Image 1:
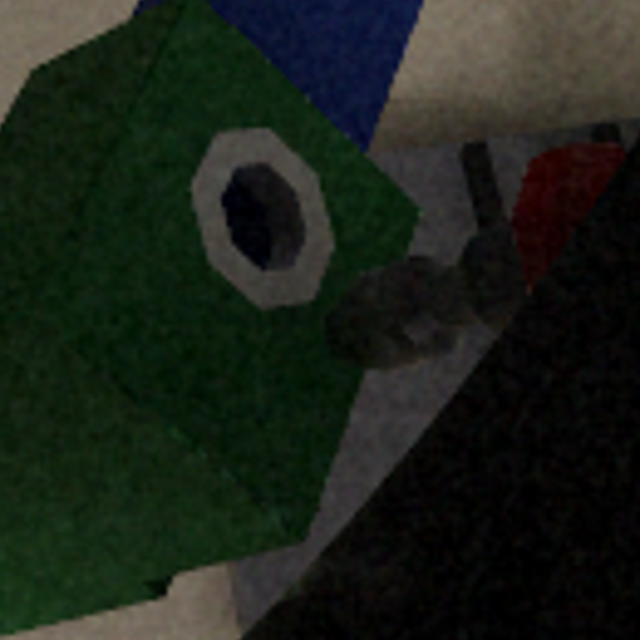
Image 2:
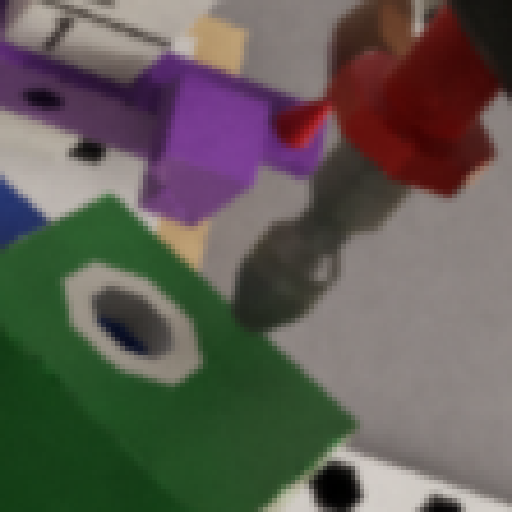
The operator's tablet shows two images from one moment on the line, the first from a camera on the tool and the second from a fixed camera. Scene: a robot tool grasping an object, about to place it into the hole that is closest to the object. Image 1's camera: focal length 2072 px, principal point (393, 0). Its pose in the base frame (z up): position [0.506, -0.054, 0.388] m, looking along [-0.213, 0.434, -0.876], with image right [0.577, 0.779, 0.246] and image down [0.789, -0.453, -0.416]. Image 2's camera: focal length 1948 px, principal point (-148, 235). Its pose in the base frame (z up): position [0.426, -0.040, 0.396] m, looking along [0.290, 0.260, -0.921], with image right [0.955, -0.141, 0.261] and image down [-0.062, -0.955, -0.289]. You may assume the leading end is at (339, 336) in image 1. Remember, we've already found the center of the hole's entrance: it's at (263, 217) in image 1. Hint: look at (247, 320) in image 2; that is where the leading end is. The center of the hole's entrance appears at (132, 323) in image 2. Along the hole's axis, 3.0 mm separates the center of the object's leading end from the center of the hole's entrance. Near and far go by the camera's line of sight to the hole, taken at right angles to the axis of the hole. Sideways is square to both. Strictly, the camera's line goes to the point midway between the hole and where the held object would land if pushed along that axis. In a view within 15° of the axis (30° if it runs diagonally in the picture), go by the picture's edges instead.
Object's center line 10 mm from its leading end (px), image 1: (463, 294)
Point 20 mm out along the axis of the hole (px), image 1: (511, 120)
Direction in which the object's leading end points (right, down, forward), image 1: [-0.72, 0.33, 0.61]
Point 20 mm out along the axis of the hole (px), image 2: (287, 124)
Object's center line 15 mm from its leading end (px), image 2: (366, 175)
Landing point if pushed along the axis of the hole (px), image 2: (225, 347)
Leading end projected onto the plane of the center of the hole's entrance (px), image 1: (304, 347)
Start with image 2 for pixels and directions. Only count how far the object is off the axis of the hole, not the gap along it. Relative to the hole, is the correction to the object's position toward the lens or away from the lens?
Toward the lens
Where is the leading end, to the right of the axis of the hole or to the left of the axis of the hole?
Right
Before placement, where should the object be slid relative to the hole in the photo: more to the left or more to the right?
It should be slid more to the left.
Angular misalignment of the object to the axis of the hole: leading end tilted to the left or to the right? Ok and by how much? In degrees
0°
